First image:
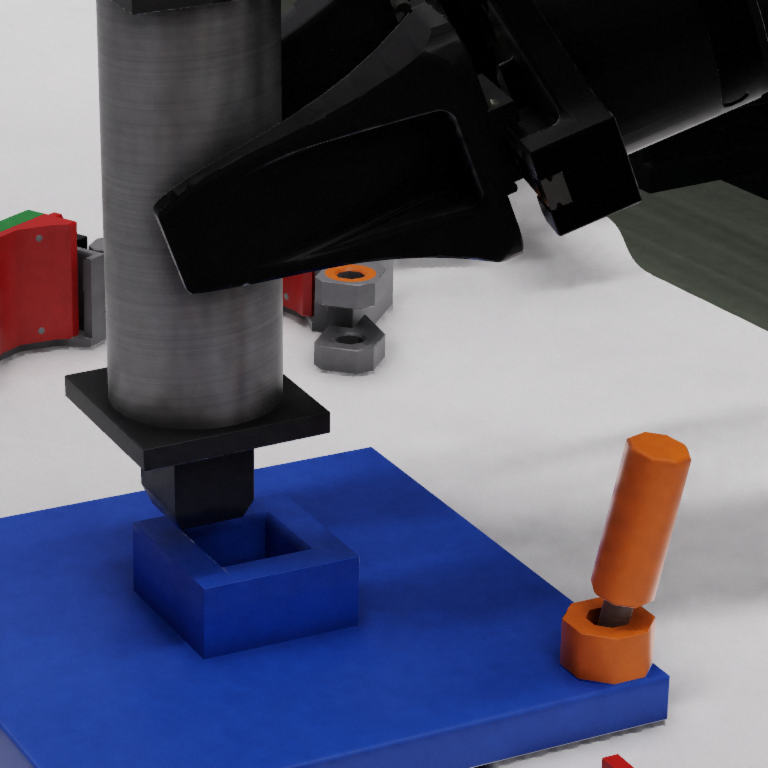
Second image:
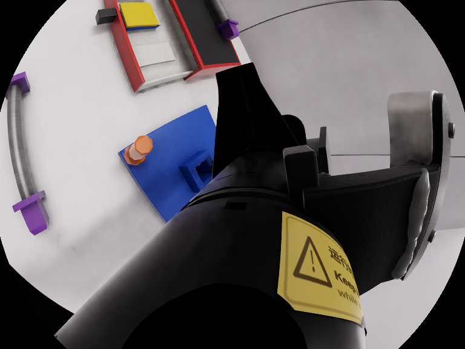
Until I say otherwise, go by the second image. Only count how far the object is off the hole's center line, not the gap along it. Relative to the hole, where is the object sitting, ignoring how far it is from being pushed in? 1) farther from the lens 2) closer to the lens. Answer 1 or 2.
1

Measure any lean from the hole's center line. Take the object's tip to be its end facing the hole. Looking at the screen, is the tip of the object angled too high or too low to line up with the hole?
Too low

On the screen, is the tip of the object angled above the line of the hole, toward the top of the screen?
No

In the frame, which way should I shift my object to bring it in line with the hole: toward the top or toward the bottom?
bottom

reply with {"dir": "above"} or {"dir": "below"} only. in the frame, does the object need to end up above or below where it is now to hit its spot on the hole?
{"dir": "below"}

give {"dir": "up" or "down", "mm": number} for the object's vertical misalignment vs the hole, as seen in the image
{"dir": "up", "mm": 2}
